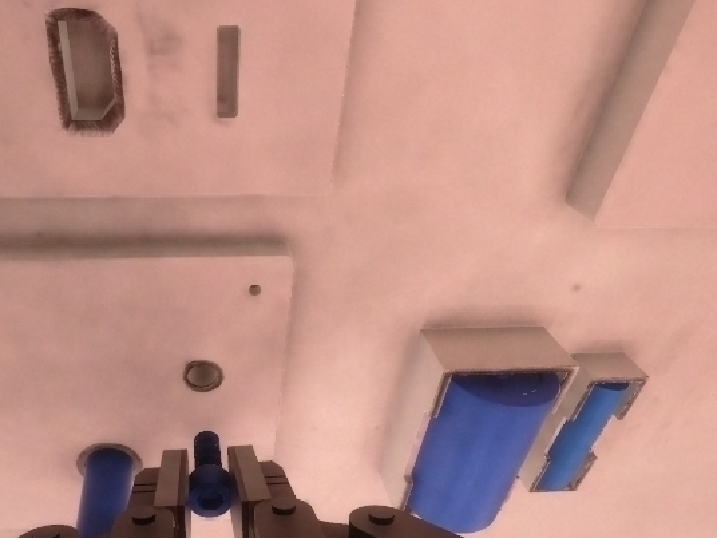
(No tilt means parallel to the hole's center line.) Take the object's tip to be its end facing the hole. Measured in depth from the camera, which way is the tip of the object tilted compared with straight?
Away from the camera
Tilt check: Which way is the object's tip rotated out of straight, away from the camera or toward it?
The tip is rotated 10° away from the camera.
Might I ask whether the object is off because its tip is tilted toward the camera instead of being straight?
No
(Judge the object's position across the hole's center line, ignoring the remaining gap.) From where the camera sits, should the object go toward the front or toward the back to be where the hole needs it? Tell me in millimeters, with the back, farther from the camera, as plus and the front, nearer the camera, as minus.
-20.3 mm
